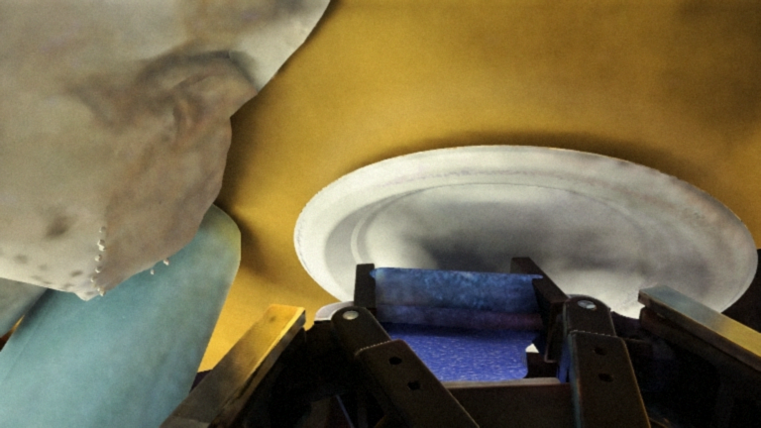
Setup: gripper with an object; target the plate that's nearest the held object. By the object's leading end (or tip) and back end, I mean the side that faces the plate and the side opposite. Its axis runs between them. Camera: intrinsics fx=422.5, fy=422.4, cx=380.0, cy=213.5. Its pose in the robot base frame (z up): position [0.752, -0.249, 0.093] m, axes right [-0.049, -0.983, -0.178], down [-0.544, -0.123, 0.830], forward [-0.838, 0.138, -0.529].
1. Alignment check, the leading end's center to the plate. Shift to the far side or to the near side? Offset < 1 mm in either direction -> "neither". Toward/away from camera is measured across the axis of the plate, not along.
near side
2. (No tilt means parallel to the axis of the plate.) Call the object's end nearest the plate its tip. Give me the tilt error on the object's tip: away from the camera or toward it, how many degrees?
Toward the camera, 3°
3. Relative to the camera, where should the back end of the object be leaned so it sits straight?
Toward the camera
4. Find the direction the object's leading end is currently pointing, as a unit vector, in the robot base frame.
[0.05, 0.10, -0.99]
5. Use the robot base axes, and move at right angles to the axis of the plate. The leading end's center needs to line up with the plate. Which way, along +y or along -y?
-y
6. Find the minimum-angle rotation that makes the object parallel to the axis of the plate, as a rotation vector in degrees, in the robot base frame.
[-6, 3, 0]
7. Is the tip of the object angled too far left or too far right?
Too far left
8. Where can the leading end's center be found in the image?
(451, 314)
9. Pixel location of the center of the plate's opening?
(493, 290)
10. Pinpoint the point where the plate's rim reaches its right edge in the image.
(690, 310)
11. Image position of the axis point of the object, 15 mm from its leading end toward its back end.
(451, 348)
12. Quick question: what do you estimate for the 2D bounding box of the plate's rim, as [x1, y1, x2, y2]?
[325, 185, 707, 346]
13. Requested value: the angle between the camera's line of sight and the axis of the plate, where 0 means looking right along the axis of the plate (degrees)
66
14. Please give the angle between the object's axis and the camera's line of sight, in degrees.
73
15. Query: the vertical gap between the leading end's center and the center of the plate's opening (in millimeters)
7.3
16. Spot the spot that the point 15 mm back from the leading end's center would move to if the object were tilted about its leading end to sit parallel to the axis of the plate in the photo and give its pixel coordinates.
(448, 347)
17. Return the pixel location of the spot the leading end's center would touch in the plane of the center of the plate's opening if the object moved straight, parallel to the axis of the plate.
(452, 299)
